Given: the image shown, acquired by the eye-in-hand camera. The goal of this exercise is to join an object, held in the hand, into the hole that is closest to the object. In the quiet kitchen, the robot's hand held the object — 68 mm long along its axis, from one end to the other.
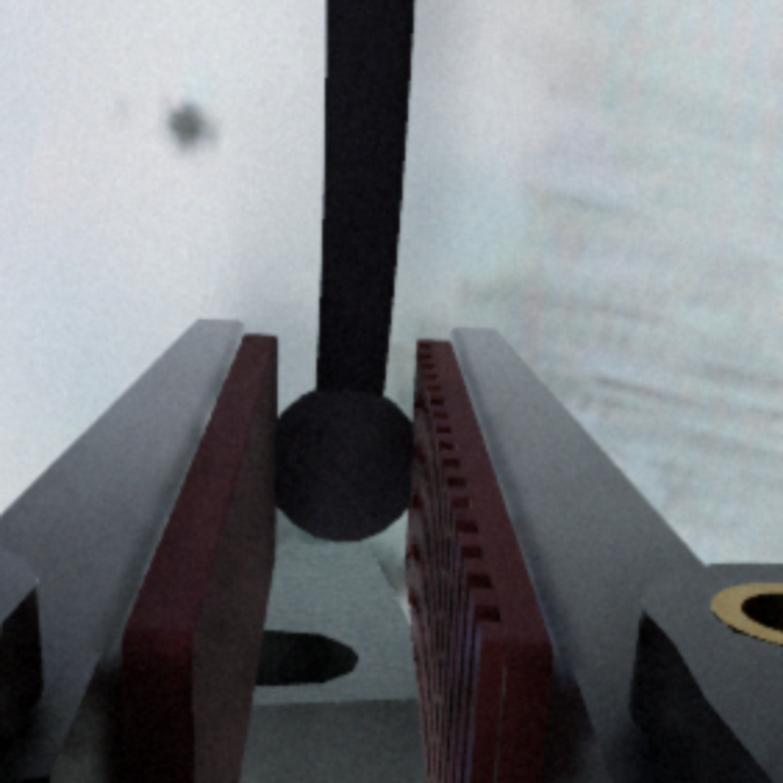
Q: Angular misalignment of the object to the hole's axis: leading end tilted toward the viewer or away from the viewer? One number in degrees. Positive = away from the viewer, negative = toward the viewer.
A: -2

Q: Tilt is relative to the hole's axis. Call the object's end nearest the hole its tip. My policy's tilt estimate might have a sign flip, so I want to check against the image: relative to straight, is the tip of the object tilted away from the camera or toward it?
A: The tip is tilted toward the camera.

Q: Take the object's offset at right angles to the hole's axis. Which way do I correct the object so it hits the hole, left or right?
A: left

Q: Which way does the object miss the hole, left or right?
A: right

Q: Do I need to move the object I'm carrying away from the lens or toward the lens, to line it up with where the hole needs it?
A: I need to move it away from the lens.

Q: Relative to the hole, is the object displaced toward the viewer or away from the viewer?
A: Toward the viewer

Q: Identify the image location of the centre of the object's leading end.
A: (341, 542)

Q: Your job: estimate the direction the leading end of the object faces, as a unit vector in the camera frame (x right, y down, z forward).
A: [-0.03, 0.93, 0.35]

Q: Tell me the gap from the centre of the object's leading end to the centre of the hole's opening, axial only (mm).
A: 14.1

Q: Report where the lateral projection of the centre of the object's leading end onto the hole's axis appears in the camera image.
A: (264, 522)

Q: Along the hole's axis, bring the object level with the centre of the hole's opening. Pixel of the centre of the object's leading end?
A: (338, 681)

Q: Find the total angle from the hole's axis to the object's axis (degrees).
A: 2
